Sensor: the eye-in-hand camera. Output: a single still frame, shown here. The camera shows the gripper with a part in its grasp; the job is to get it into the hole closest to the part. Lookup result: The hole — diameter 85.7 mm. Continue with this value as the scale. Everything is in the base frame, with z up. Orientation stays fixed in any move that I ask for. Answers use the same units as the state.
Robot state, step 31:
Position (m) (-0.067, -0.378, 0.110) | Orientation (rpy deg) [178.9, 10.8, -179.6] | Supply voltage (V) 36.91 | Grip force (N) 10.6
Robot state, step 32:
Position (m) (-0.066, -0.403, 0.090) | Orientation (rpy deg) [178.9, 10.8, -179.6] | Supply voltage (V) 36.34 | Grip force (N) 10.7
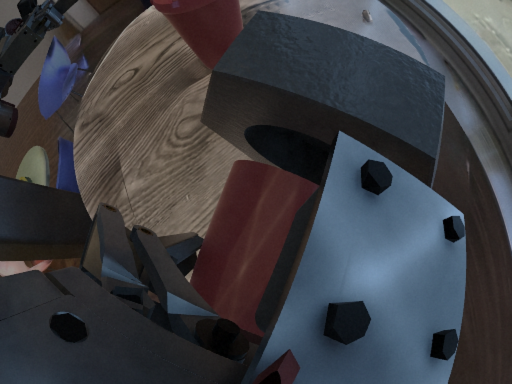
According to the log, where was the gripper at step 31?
(-0.067, -0.378, 0.110)
